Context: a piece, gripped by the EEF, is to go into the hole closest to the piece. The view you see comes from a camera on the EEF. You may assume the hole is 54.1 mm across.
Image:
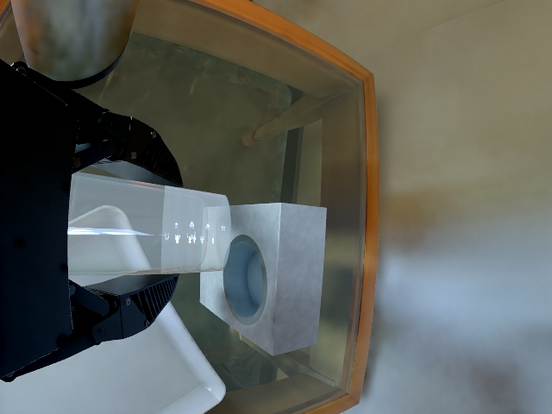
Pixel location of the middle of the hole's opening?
(241, 280)
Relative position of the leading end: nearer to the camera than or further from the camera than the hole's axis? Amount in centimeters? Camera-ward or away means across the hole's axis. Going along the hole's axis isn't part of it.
nearer, 0.8 cm
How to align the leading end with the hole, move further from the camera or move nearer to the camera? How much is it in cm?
further, 0.8 cm
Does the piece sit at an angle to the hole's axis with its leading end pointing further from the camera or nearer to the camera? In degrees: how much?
nearer, 12°
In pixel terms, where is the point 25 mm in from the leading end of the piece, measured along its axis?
(184, 231)
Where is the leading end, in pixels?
(222, 232)
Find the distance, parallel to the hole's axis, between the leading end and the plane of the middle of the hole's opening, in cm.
1.8 cm
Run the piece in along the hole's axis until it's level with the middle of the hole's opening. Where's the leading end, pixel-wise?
(246, 233)
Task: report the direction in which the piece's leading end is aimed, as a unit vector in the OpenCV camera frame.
[0.92, 0.07, 0.39]
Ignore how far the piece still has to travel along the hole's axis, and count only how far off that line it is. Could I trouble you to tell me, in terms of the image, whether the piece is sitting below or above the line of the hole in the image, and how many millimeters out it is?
Above, 32 mm
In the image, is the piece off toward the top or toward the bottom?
Top
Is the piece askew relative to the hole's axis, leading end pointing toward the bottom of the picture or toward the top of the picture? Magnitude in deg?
down, 1°
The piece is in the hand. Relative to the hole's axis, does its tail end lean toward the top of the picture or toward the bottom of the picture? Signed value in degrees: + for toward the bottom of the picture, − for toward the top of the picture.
-1
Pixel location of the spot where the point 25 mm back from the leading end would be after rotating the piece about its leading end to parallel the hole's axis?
(186, 231)
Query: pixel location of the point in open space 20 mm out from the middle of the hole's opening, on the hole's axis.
(215, 281)
